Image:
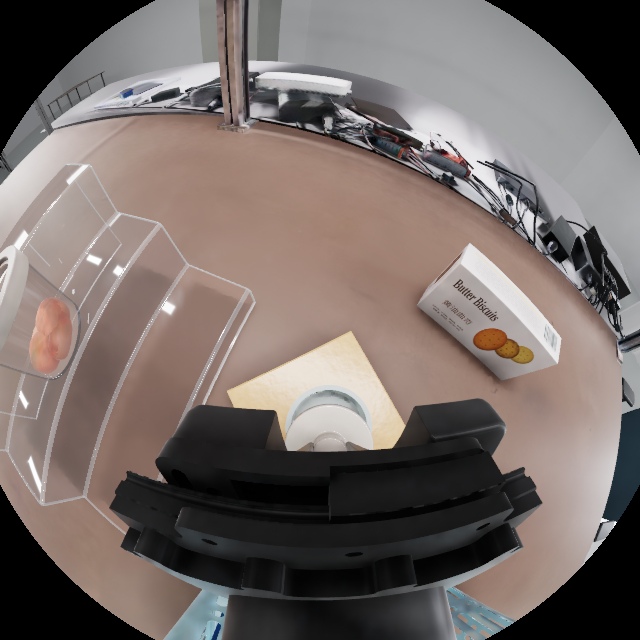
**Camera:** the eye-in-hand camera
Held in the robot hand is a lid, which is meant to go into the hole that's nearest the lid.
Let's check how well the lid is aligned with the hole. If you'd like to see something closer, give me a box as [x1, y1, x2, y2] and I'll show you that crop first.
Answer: [230, 350, 420, 540]
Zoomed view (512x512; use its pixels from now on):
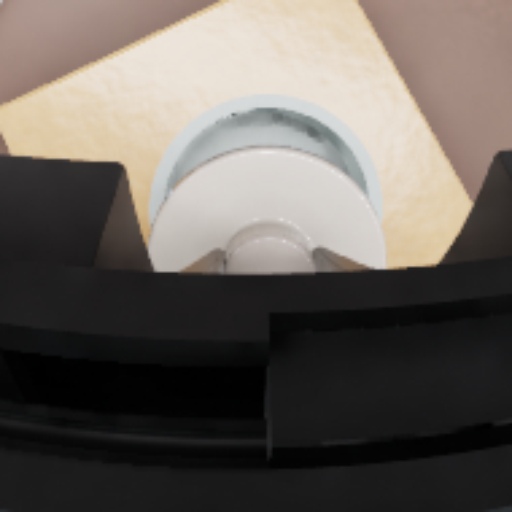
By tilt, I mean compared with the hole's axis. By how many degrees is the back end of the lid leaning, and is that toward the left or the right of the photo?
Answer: 6.9°, toward the left.
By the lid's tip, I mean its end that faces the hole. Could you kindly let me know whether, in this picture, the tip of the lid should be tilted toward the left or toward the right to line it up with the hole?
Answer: The tip should be tilted toward the left.
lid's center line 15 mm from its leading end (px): (268, 270)
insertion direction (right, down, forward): [-0.11, 0.36, 0.92]
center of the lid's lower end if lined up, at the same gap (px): (289, 216)
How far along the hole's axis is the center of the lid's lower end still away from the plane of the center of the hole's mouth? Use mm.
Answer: Unclear when looking along the axis: roughly 28 to 50 mm. A look from the side would help.
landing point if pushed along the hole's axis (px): (250, 246)
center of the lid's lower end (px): (266, 260)
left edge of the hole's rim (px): (163, 208)
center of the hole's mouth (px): (268, 209)
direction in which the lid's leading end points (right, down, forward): [0.01, 0.34, 0.94]
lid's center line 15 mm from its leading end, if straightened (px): (276, 268)
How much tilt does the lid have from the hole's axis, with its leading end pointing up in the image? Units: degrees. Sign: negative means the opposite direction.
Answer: 1.5
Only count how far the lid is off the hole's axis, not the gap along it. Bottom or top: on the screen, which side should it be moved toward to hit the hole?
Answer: top
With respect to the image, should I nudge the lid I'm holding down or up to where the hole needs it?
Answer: up
